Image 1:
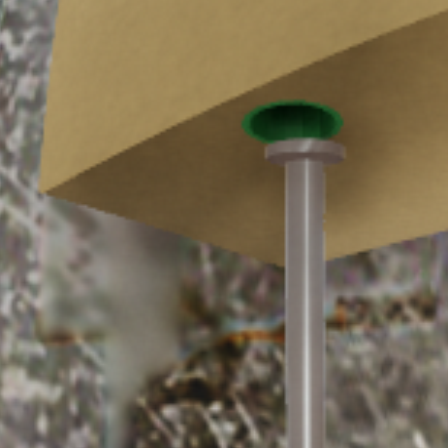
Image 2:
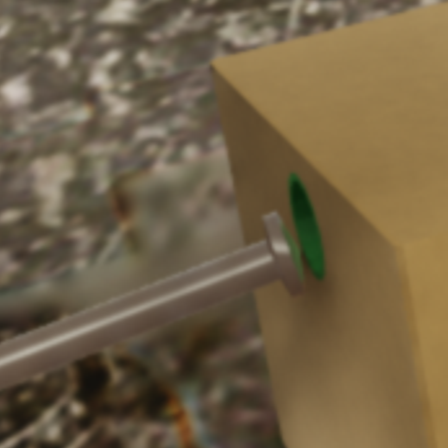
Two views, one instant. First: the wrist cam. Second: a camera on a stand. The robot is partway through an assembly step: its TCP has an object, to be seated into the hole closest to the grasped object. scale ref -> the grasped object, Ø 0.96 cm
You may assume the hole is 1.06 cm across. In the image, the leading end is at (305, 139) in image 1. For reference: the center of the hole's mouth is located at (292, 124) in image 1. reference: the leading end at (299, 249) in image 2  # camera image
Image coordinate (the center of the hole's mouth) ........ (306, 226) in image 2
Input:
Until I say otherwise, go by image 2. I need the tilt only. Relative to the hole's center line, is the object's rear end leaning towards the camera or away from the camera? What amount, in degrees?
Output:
away, 12°
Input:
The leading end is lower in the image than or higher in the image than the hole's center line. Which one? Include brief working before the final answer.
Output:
Leading end at (299, 249), hole at (306, 226)
Gap along the axis ≈ 1.2 mm
Pushed straight in, it lands at (309, 246)
Its miss has a component of 20.3 px down in the image
Scale that way ≈ 9.21 px/mm
Offset = 20.3 / 9.21 = 2.2 mm
So: lower
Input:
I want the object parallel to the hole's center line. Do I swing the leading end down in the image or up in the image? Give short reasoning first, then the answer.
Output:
Leading end at (299, 249)
30 mm back along its center line: (37, 352)
If it were straight, that would be at (26, 328)
The difference has a component of 26.2 px down in the image
At about 9.58 px/mm, that's 26.2 / 9.58 = 2.7 mm
Its rear end leans asin(2.7 / 30) = 5° that way, so its leading end points up in the image
So: down
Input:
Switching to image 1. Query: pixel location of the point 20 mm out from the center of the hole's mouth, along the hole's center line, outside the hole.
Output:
(294, 281)
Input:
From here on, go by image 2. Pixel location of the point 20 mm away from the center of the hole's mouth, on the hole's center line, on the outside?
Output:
(127, 277)
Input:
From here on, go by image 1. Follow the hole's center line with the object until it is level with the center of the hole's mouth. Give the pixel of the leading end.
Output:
(304, 130)
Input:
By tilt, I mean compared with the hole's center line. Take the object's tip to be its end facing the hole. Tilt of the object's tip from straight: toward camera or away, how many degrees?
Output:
Toward, 13°
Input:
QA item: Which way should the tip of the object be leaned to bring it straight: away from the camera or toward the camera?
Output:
The tip should be leaned 13° away from the camera.
